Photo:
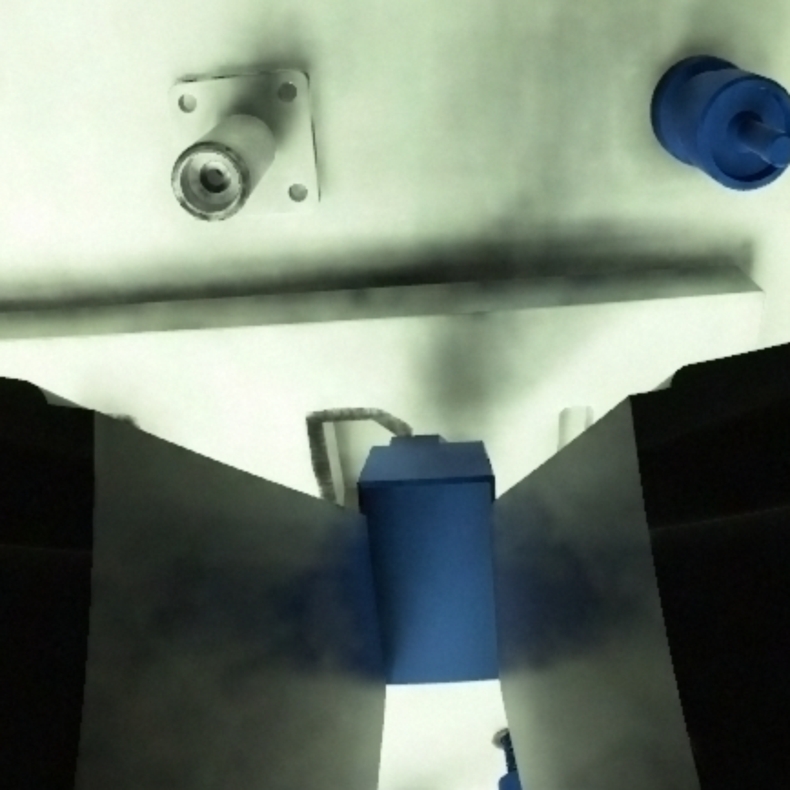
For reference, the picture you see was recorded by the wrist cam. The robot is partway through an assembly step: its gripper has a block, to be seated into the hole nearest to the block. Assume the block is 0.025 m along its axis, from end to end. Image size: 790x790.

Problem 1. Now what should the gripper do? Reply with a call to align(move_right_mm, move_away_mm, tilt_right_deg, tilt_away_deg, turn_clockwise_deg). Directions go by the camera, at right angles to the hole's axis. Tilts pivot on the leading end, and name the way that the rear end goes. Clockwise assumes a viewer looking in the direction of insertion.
align(-8.5, 4.1, 3, 25, 0)

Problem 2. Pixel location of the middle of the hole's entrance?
[367, 476]

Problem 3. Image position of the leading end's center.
[433, 506]

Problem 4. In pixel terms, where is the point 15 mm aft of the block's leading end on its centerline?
[433, 550]

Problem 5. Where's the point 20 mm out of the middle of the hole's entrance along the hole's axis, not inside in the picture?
[362, 585]

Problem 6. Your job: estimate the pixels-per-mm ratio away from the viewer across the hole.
5.5

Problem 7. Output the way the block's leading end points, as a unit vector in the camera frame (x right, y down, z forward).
[-0.05, 0.01, 1.00]

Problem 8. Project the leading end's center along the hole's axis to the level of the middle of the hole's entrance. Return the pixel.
[430, 453]

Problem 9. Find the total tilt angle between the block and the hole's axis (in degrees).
25
